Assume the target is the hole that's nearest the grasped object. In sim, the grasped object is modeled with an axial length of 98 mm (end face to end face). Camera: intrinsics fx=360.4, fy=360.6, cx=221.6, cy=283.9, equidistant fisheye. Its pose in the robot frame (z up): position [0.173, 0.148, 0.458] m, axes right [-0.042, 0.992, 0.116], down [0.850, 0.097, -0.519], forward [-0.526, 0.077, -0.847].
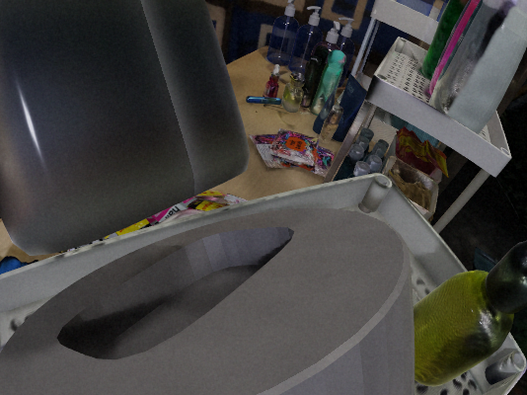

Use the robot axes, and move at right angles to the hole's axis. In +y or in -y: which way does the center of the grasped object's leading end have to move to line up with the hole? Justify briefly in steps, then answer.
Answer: Move right ≈ 3.2 mm, along [-0.40, 0.90, 0.19]
Move away from the camera ≈ -5.4 mm, along [-0.74, -0.18, -0.65]
y: 3.2 × 0.9 + -5.4 × -0.18 = 3.9 mm
So: +y

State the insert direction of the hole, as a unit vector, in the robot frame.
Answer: [0.55, 0.40, -0.73]

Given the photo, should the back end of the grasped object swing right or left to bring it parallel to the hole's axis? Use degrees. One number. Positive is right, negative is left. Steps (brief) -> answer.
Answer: Leading end at (143, 207)
50 mm back along its center line: (84, 21)
If it were straight, that would be at (82, 23)
The difference has a component of 2.2 px right
At about 4.16 px/mm, that's 2.2 / 4.16 = 0.5 mm
Its back end leans asin(0.5 / 50) = 1° that way, so its leading end points left
So: -1

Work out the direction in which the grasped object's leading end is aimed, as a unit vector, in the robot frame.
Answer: [0.55, 0.39, -0.74]

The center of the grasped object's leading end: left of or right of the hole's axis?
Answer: left

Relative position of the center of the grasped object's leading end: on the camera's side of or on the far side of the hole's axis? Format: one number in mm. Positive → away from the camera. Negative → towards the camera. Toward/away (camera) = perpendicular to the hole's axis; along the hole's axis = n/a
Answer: 5.4

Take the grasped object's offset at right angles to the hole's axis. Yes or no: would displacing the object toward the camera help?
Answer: Yes

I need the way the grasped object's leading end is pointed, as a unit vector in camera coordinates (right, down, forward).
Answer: [0.28, 0.89, 0.37]

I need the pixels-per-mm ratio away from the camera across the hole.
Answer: 1.3

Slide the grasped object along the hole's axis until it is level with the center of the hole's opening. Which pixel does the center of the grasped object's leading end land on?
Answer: (168, 274)
